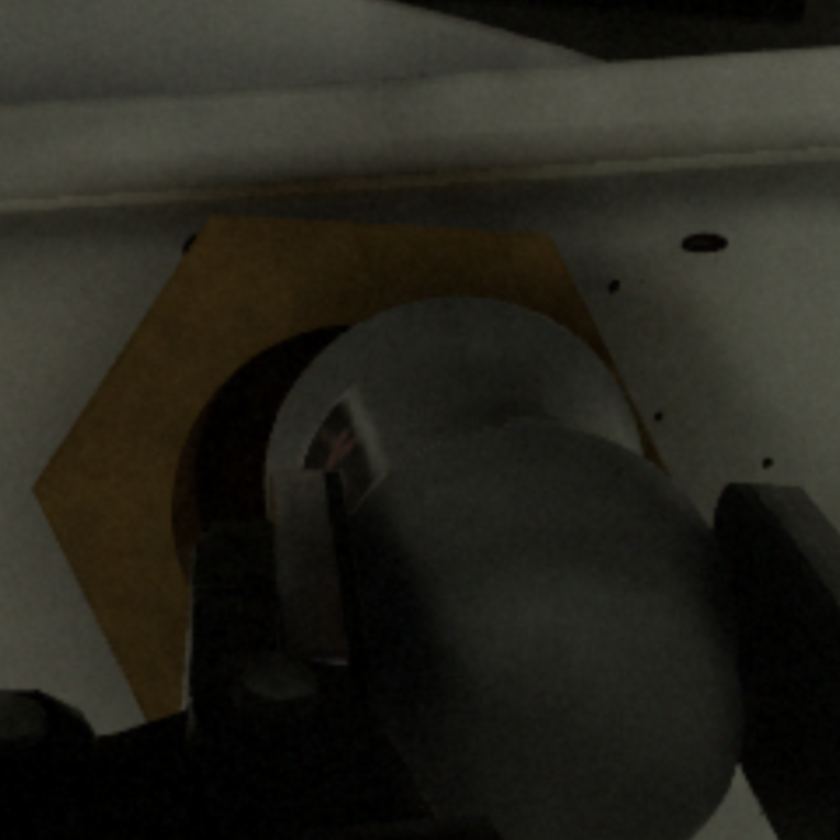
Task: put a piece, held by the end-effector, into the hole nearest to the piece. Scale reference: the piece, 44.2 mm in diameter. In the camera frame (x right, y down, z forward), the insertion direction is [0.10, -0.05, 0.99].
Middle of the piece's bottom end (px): (451, 477)
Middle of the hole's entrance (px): (360, 513)
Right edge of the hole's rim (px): (552, 516)
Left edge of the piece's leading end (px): (264, 480)
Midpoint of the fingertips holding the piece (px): (518, 575)
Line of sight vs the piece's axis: 20 degrees
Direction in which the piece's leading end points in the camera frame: [0.00, -0.23, 0.97]
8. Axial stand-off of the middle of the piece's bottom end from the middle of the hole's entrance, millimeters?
Hard to tell from nearly end-on: probably 0 to 24 mm. A look from the side would help.
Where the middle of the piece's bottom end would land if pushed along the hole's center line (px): (448, 471)
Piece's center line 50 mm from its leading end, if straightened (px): (479, 546)
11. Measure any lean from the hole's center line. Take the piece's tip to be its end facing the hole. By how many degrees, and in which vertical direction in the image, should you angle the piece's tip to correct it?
11° down
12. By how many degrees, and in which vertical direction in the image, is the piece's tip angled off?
11° up
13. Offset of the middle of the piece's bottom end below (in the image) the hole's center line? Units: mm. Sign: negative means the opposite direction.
-5.3
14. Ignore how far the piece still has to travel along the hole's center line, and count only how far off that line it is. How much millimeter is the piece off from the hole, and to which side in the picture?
10.7 mm to the right
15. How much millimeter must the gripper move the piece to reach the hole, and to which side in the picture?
10.7 mm to the left
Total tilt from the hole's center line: 12 degrees
